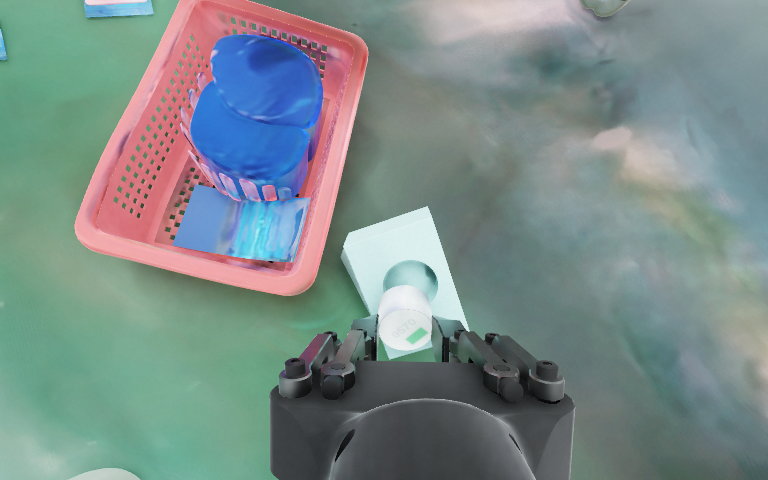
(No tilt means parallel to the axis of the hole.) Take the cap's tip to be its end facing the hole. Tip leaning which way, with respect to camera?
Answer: Toward the camera.
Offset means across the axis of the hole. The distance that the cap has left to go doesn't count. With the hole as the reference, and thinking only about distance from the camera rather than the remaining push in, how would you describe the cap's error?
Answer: Further from the camera than the target
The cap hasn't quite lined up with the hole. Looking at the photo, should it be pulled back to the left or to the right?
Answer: It should be pulled back to the right.
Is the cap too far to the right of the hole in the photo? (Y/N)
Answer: N
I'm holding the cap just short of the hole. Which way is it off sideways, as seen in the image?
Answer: Left.
